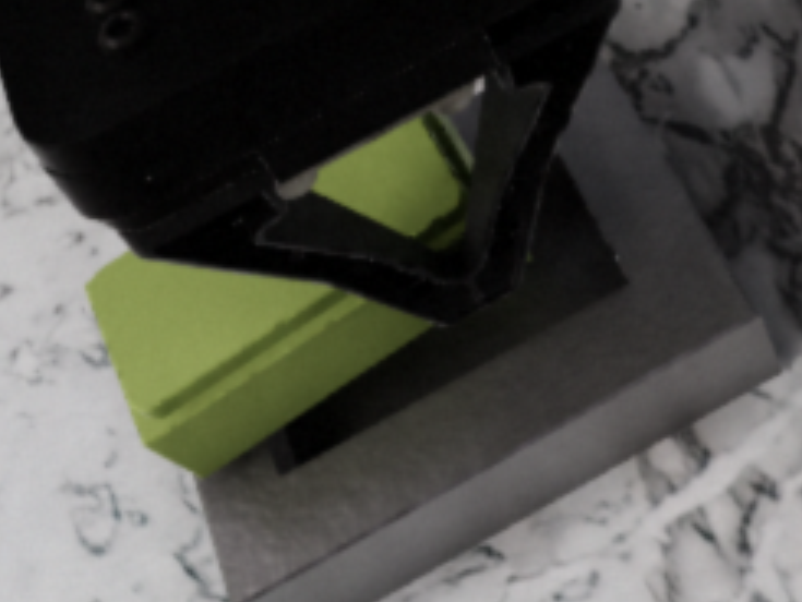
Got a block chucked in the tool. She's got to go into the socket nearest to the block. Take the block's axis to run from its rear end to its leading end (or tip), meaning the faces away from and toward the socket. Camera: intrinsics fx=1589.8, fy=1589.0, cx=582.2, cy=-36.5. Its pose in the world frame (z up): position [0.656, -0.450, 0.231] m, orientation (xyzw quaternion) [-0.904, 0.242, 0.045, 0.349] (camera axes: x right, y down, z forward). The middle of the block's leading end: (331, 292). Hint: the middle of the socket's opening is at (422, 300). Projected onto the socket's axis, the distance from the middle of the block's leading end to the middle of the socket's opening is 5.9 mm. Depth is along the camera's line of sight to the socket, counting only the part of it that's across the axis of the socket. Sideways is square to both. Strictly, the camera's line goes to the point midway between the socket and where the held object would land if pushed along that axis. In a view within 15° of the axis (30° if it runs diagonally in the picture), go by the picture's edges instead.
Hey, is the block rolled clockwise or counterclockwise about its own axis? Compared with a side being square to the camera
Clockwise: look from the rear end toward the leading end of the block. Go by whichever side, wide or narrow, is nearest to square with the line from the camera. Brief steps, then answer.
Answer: Across its leading end, its midline runs from (170, 399) to (490, 187)
Square to the camera, that would run from (200, 445) to (455, 148)
So it's rolled about 19° clockwise
Final answer: clockwise
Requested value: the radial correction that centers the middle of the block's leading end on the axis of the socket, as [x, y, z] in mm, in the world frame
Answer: [12.6, -6.1, 0.0]
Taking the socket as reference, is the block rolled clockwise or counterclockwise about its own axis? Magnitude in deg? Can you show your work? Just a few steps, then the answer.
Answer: Across its leading end, its midline runs from (170, 399) to (490, 187)
Matched to the socket, that would run from (167, 390) to (494, 194)
So it's rolled about 3° counterclockwise
Final answer: 3 degrees counterclockwise
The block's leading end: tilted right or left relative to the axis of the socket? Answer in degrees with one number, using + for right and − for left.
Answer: +5
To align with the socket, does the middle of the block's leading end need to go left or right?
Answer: right
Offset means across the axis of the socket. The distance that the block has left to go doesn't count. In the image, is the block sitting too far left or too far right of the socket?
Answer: Left
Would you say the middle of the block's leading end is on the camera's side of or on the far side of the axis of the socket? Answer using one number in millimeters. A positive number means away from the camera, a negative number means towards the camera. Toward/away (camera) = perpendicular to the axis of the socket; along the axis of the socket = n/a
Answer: +8.6
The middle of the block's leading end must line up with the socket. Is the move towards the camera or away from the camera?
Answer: towards
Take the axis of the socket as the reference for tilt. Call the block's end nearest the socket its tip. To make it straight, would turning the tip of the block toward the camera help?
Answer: Yes
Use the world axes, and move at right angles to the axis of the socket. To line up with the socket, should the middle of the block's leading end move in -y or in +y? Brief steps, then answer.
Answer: Move right ≈ 11.0 mm, along [0.98, 0.21, 0.00]
Move away from the camera ≈ -8.6 mm, along [-0.21, 0.98, 0.00]
y: 11.0 × 0.21 + -8.6 × 0.98 = -6.1 mm
Final answer: -y
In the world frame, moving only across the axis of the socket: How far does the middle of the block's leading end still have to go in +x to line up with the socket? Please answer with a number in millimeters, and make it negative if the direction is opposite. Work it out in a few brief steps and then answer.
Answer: Move right ≈ 11.0 mm, along [0.98, 0.21, 0.00]
Move away from the camera ≈ -8.6 mm, along [-0.21, 0.98, 0.00]
x: 11.0 × 0.98 + -8.6 × -0.21 = 12.6 mm
Final answer: +12.6
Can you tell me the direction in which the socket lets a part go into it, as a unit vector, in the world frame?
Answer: [0.00, 0.00, -1.00]
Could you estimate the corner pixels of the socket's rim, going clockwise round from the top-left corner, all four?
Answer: (225, 316), (552, 139), (631, 282), (279, 477)
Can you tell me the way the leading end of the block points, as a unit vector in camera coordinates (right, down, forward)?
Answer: [0.28, 0.52, 0.81]
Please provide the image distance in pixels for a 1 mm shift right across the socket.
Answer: 6.1
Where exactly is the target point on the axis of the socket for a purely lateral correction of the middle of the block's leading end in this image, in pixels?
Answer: (411, 284)
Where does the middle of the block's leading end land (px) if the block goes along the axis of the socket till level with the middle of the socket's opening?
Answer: (344, 308)
